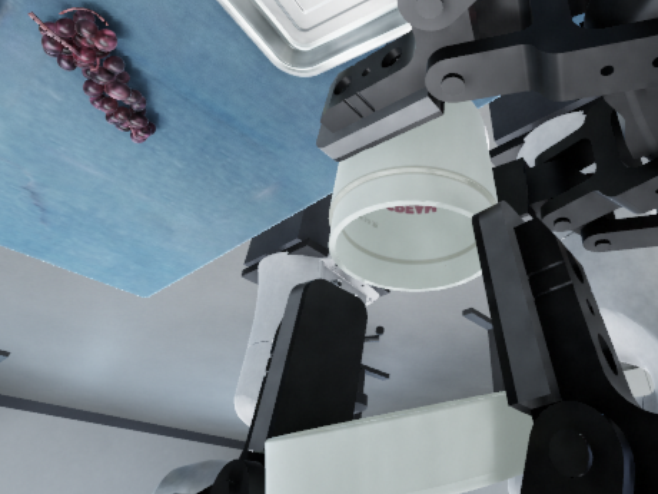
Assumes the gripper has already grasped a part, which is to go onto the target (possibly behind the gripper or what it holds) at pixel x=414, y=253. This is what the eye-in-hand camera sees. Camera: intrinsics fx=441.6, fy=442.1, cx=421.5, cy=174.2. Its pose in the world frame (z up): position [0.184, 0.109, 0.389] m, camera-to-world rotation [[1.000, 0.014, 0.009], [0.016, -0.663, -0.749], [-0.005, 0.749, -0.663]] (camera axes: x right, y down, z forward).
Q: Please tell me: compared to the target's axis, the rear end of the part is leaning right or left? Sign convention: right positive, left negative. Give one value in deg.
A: 10.4

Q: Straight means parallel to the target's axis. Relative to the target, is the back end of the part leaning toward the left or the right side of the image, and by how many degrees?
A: Toward the right side, 10.4 degrees

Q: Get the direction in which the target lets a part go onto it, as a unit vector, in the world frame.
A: [0.00, 0.00, -1.00]

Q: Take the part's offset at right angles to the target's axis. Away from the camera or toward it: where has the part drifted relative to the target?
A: Toward it

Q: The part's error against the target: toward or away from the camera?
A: Toward

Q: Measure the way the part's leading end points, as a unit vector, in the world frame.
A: [-0.18, 0.24, -0.95]

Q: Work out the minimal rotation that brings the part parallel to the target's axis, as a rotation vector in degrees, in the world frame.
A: [-14, -10, 0]

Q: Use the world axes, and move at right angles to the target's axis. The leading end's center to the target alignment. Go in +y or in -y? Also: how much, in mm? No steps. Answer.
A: -y, 8 mm

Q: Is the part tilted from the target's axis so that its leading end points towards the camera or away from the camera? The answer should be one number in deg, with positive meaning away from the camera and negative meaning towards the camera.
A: -14.2
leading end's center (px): (411, 410)
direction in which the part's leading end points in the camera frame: [-0.17, -0.88, 0.45]
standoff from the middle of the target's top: 40 mm
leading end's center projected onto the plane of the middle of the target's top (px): (414, 236)
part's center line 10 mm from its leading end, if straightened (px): (410, 472)
